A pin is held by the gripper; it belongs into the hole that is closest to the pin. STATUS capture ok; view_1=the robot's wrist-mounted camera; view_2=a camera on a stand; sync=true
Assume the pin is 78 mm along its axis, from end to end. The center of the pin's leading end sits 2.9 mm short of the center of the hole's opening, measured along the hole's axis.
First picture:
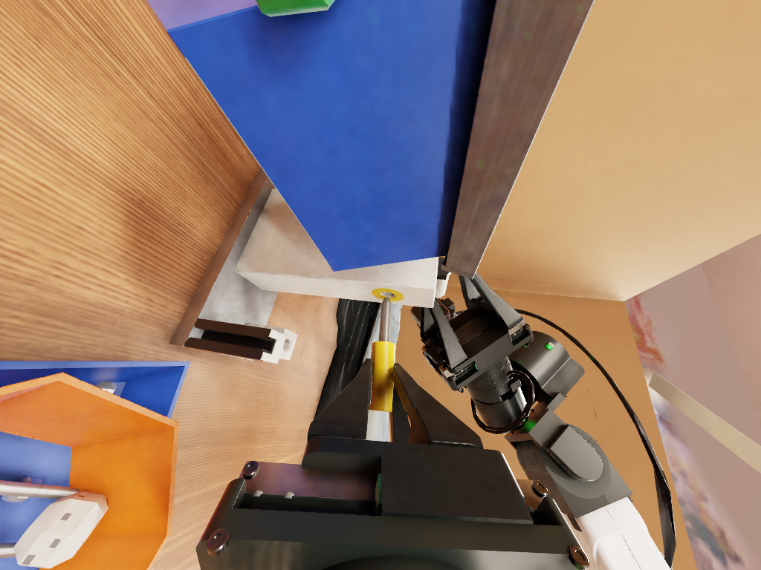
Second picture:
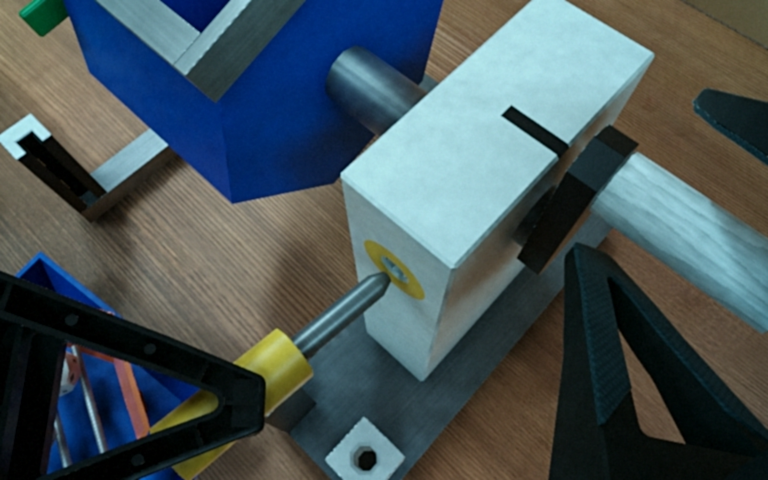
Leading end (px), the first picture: (386, 298)
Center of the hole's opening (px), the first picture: (387, 295)
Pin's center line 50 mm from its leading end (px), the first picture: (382, 364)
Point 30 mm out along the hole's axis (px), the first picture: (381, 332)
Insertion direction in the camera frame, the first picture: [0.17, -0.91, 0.39]
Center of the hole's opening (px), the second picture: (393, 269)
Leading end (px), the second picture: (387, 276)
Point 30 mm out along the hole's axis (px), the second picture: (326, 340)
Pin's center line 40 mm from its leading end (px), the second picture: (285, 360)
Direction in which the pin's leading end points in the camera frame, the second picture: [0.73, -0.58, 0.36]
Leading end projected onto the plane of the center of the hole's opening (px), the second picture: (393, 269)
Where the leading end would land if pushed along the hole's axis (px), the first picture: (387, 294)
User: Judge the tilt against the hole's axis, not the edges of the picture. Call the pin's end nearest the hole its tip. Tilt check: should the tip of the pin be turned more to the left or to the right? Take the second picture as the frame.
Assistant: left
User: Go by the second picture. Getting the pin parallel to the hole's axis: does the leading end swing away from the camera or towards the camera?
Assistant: Towards
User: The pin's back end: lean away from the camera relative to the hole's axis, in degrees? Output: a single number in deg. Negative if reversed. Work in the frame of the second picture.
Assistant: -5
